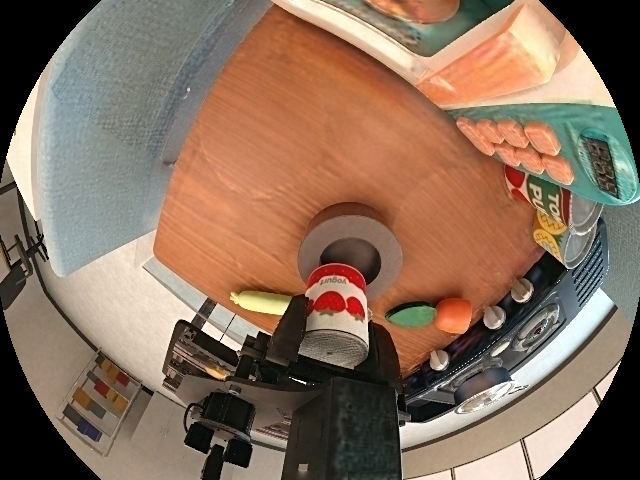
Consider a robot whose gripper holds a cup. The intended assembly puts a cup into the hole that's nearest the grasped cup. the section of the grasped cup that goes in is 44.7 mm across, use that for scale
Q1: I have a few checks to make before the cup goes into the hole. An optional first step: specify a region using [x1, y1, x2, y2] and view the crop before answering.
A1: [250, 180, 470, 400]
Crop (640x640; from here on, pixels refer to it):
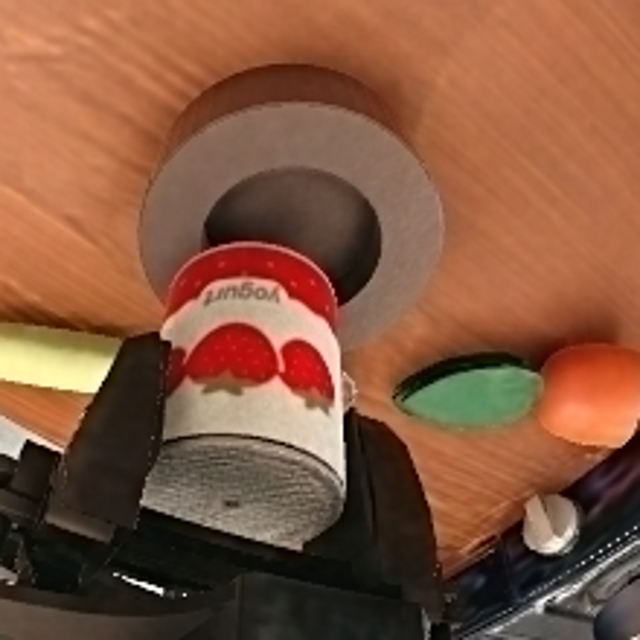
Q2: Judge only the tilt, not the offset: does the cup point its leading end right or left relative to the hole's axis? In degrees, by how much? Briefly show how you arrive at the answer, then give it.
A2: Leading end at (252, 306)
50 mm back along its center line: (237, 462)
If it were straight, that would be at (246, 452)
The difference has a component of 10.0 px left
At about 4.77 px/mm, that's 10.0 / 4.77 = 2.1 mm
Its rear end leans asin(2.1 / 50) = 2° that way, so its leading end points right
=> 2° right
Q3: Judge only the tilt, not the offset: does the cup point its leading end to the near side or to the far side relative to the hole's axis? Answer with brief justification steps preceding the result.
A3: If it were straight, the cup would be seen about 38° from end-on
It's seen about 43° from end-on
Its rear end leans 43 - 38 = 5° to the far side, so its leading end points to the near side
=> near side
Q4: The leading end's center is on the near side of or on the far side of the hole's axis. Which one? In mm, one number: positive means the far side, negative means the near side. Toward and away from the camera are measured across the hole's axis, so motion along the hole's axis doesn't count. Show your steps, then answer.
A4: Leading end at (252, 306), hole at (291, 249)
Gap along the axis ≈ 4.5 mm
Pushed straight in, it lands at (252, 295)
Its miss has a component of 46.1 px to the far side
Scale that way ≈ 3.06 px/mm
Offset = 46.1 / 3.06 = 15.1 mm
=> 15.1
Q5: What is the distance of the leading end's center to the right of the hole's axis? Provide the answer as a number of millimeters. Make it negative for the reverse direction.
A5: -10.5
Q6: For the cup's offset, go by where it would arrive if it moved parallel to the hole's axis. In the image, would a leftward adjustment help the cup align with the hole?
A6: No
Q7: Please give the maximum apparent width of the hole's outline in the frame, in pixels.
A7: 182
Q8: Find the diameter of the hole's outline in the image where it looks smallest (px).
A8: 152
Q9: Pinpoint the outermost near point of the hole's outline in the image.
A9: (291, 166)
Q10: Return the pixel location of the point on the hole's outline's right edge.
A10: (382, 246)
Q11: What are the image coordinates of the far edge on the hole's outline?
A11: (291, 319)
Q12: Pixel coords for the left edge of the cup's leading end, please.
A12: (170, 303)
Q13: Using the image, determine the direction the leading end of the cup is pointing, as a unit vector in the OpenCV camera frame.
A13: [0.12, -0.52, 0.85]
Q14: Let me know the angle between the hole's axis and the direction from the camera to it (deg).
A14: 33
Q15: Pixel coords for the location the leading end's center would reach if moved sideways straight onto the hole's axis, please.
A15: (292, 258)
